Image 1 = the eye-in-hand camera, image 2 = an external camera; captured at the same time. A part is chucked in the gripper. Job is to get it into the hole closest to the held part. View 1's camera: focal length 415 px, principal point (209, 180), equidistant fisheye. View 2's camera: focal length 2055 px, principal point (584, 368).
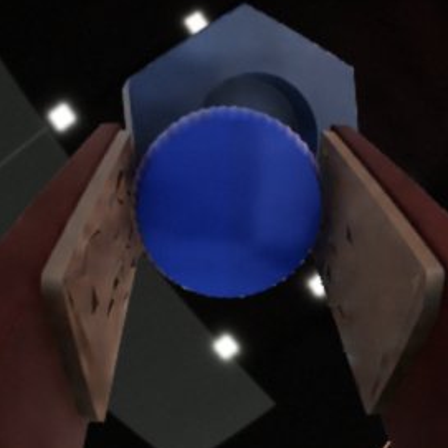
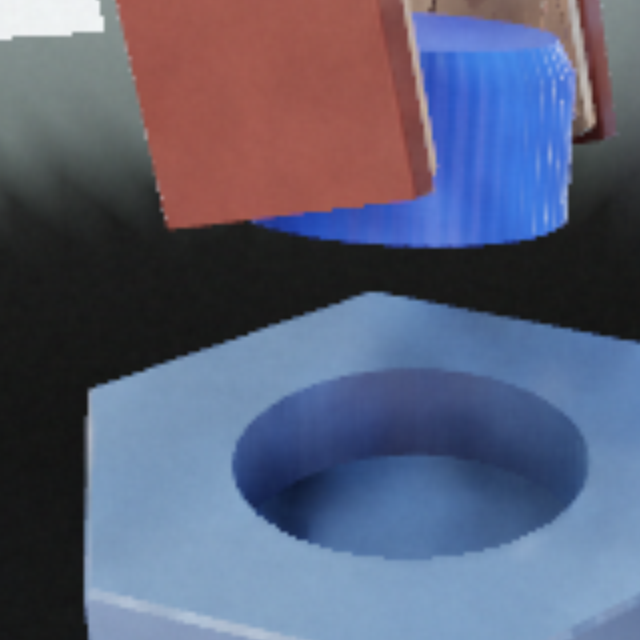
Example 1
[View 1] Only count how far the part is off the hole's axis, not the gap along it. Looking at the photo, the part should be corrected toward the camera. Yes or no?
No
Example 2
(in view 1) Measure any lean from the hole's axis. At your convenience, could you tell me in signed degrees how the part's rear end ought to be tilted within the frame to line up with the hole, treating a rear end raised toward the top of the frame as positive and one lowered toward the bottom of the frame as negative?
+7°
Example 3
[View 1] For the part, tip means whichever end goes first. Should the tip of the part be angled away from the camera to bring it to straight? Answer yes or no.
no
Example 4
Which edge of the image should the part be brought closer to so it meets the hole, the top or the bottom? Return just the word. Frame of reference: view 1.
top
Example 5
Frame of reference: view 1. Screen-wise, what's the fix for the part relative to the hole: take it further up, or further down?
Take it further up on the screen.
